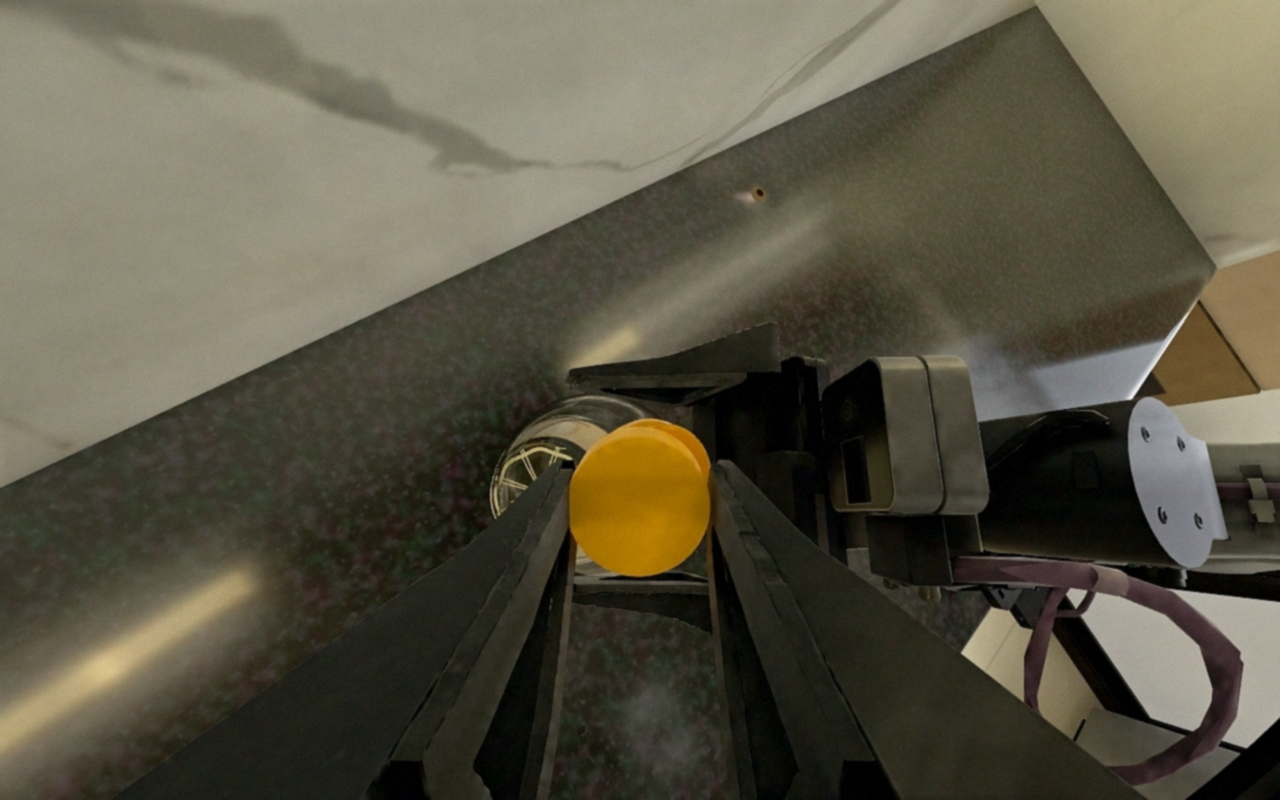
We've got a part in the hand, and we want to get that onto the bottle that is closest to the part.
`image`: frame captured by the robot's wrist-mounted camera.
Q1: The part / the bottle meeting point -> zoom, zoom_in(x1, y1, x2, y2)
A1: zoom_in(440, 360, 750, 670)
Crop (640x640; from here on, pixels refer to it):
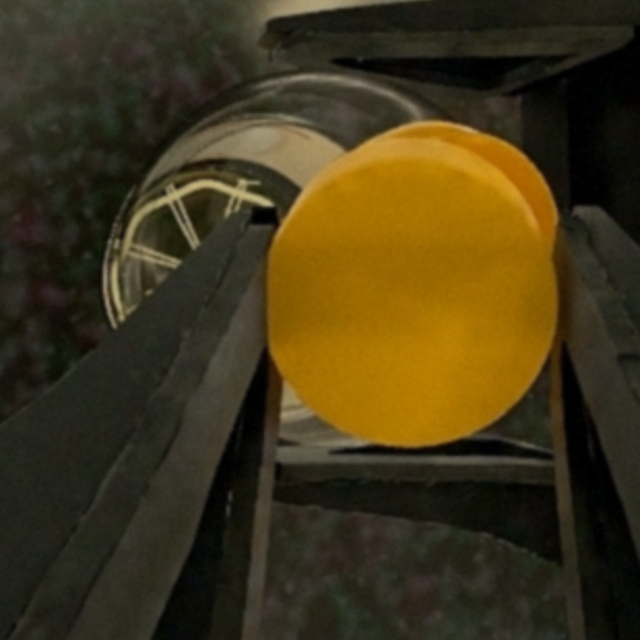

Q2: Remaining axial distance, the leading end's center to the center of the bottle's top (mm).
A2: 12.3 mm

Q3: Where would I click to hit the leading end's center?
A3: (410, 270)

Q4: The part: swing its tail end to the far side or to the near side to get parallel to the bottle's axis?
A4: far side

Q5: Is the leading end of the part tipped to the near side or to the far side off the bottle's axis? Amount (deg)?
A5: far side, 22°

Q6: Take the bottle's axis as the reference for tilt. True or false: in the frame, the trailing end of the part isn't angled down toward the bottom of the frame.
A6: False

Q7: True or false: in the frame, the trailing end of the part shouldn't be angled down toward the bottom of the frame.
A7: True

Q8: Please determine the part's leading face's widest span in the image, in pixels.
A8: 269 px

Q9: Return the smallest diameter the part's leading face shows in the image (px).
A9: 262 px

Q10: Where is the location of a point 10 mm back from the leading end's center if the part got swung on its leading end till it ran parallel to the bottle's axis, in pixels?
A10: (443, 267)

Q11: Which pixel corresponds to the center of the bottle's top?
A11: (471, 228)

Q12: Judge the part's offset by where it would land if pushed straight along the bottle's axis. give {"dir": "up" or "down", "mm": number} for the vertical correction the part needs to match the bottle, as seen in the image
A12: {"dir": "up", "mm": 3.7}

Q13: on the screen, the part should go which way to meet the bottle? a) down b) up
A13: b

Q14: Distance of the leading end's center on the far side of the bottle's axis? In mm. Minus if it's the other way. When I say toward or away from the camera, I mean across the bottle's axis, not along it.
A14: -13.0

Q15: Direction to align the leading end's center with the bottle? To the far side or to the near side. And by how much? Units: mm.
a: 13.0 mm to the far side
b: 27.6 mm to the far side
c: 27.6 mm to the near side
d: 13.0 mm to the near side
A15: a

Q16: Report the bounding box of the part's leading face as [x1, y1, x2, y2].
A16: [276, 137, 545, 401]

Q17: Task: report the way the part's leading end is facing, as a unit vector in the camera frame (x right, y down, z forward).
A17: [0.01, -0.07, 1.00]

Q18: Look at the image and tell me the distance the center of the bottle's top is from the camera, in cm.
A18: 12.2 cm

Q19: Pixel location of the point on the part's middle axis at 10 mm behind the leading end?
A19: (409, 298)

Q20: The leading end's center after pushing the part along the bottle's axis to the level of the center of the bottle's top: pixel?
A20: (377, 273)
